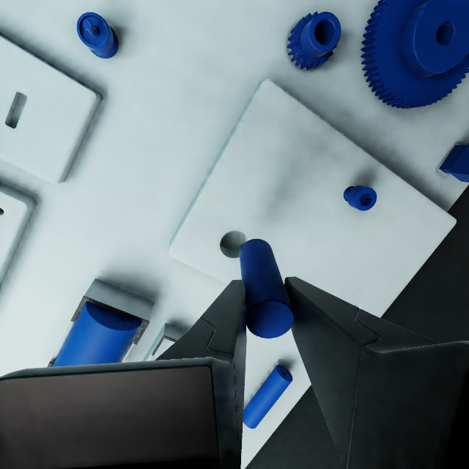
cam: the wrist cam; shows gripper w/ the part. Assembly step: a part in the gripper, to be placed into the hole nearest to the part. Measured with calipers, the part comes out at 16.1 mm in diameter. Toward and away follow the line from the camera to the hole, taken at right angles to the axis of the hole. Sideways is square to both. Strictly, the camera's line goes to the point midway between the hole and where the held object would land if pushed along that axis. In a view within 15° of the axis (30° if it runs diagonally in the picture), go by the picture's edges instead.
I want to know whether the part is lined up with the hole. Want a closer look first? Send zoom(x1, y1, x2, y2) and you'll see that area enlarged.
zoom(150, 170, 310, 330)
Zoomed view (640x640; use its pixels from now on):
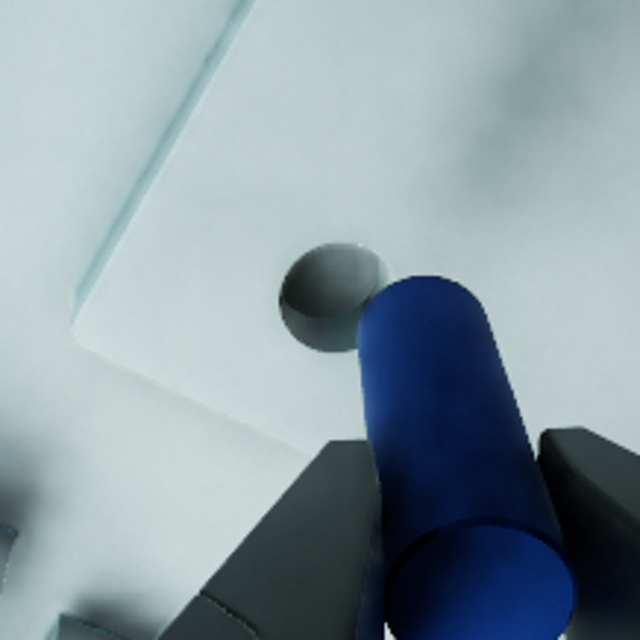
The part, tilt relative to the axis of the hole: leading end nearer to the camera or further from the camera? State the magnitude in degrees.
Nearer, 1 degree
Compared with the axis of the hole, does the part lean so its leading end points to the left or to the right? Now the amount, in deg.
Right, 8 degrees
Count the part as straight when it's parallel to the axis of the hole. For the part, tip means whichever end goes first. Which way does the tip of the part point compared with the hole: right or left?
Right
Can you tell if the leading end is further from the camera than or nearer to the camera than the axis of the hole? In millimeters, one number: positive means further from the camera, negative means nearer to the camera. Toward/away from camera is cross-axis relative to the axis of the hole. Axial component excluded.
-1.5
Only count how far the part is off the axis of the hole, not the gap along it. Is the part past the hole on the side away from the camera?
No
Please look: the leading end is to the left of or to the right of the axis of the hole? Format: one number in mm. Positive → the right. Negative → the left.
+8.0
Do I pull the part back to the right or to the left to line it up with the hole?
left
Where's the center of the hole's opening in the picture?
x=338, y=298
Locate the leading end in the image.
x=422, y=334
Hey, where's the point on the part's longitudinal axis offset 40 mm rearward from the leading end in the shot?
x=466, y=534
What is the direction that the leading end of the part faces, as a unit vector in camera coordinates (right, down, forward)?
[-0.03, -0.38, 0.92]
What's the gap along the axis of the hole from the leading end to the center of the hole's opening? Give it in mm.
25.3 mm
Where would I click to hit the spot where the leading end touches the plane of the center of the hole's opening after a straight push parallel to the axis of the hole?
x=384, y=265
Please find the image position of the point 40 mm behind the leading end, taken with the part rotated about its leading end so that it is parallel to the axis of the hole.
x=519, y=507
